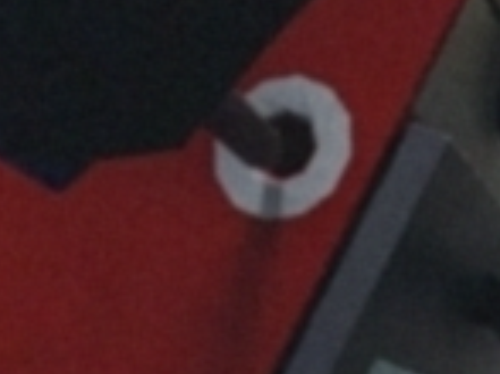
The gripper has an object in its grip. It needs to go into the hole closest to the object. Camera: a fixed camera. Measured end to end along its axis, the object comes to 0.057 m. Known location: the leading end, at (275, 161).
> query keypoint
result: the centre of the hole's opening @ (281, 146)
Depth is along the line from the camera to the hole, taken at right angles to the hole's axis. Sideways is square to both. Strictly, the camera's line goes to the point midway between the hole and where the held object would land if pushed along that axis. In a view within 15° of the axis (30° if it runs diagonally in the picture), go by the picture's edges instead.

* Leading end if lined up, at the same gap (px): (277, 142)
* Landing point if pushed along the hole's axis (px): (280, 165)
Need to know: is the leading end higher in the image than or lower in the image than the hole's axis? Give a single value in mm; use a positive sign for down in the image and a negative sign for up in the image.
+2.1
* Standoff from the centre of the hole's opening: 1.6 mm
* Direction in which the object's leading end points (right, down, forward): [0.27, 0.24, 0.93]
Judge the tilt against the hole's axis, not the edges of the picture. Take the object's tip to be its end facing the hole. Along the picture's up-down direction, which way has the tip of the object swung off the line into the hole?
Downward
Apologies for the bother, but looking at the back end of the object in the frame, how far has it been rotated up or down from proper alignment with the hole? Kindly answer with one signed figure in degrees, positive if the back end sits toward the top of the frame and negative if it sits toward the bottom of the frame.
+3.4°
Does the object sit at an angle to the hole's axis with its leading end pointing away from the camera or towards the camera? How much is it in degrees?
0.2 degrees away
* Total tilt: 3.4 degrees
